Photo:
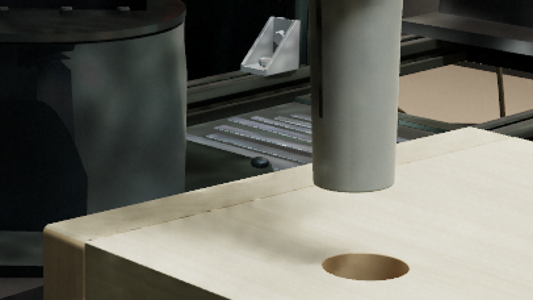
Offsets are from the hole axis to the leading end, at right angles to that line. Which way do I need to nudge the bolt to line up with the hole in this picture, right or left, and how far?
Right, 3 mm
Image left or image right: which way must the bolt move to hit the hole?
Image right
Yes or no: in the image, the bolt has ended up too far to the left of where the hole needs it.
Yes
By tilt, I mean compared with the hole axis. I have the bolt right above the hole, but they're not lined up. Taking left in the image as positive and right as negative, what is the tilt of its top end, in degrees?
2°
